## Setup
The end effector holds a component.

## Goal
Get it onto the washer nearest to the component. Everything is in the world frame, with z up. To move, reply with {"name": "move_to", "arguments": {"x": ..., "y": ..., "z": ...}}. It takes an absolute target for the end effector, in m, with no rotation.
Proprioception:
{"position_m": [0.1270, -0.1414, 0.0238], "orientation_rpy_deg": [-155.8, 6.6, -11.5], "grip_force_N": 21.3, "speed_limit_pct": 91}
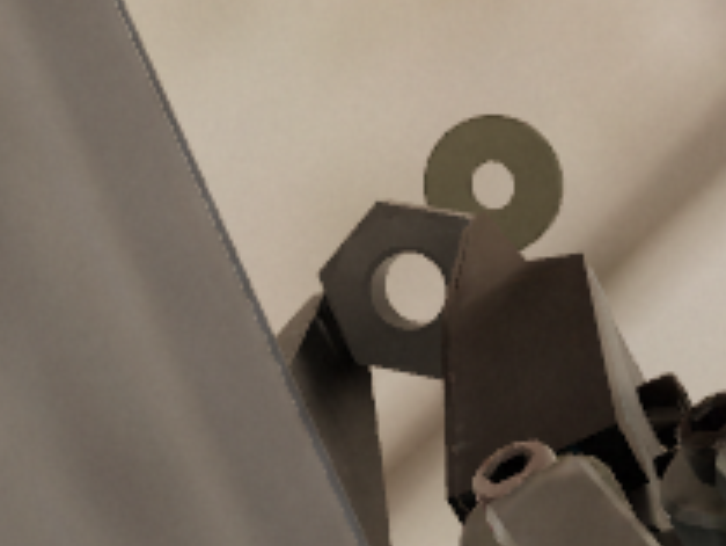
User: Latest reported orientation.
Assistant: [-155.8, 6.6, -11.5]
